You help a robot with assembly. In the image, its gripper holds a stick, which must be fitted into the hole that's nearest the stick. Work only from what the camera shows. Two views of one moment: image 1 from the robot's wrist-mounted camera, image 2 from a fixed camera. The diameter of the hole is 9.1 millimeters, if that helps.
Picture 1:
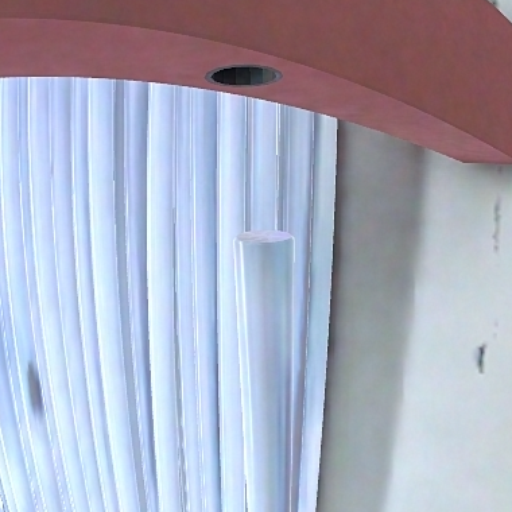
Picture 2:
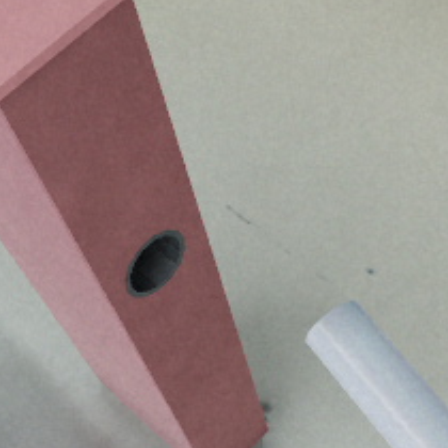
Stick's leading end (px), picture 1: (263,235)
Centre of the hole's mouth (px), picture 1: (243,76)
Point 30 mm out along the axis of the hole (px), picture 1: (247,273)
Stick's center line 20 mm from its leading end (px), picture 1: (266,369)
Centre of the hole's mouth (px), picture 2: (155,264)
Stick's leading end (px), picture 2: (329,320)
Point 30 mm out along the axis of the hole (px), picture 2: (325,398)
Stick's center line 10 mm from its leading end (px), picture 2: (383,385)
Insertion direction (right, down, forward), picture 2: [-0.70, -0.56, 0.44]
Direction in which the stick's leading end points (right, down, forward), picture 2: [-0.58, -0.75, 0.32]
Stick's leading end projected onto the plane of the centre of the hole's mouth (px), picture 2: (188,216)
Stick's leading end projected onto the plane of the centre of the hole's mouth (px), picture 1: (260,59)
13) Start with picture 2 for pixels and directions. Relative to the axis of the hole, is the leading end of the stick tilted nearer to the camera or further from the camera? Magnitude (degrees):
6 degrees nearer
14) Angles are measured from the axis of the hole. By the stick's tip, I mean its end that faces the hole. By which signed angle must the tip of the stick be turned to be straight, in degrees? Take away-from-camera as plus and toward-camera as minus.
+6°
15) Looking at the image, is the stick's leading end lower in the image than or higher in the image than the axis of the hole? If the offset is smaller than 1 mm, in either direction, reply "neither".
Higher
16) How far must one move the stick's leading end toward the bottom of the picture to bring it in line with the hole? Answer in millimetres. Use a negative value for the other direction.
+7.7
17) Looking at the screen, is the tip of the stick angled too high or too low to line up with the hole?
Too high
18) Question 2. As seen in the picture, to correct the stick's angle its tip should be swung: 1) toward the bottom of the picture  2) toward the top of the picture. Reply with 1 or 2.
1
